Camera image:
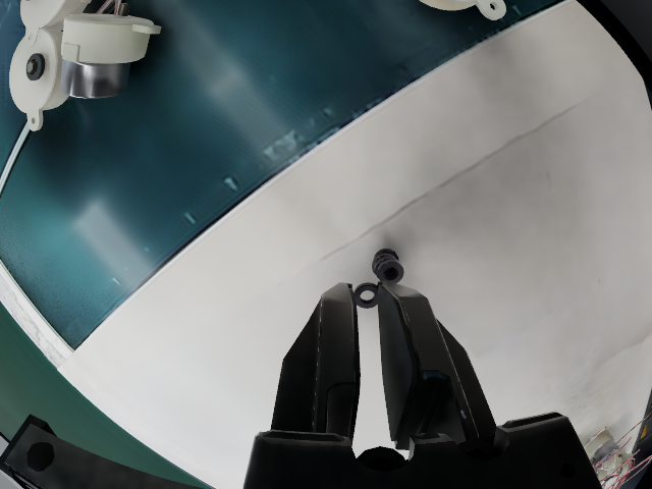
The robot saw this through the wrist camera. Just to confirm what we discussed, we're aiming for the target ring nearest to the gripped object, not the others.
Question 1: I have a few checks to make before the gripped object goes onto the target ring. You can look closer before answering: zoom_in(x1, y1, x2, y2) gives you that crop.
zoom_in(320, 230, 430, 340)
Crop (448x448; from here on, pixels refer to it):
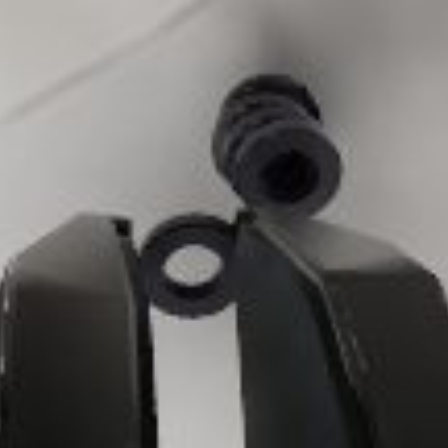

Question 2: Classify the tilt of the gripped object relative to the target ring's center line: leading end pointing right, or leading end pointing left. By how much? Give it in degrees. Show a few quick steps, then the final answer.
Leading end at [192, 259]
10 mm back along its center line: [200, 328]
If it were straight, that would be at [202, 329]
The difference has a component of 1.4 px left
At about 12.91 px/mm, that's 1.4 / 12.91 = 0.1 mm
Its back end leans asin(0.1 / 10) = 1° that way, so its leading end points right
=> Right, 1°

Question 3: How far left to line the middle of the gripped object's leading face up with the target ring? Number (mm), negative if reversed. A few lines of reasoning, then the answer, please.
Leading end at [192, 259], target ring at [289, 177]
Gap along the axis ≈ 5.4 mm
Pushed straight on, it lands at [187, 226]
Its miss has a component of 110.4 px left
Scale that way ≈ 11.52 px/mm
Offset = 110.4 / 11.52 = 9.6 mm
=> -9.6

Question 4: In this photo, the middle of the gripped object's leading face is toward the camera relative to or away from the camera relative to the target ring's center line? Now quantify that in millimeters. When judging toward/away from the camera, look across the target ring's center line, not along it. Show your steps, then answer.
Leading end at [192, 259], target ring at [289, 177]
Gap along the axis ≈ 5.4 mm
Pushed straight on, it lands at [187, 226]
Its miss has a component of 24.6 px away from the camera
Scale that way ≈ 9.82 px/mm
Offset = 24.6 / 9.82 = 2.5 mm
=> Away, 2.5 mm
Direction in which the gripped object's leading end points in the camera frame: [0.04, -0.40, 0.92]
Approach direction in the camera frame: [0.03, -0.41, 0.91]
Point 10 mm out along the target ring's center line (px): [307, 239]
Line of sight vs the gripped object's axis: 32°
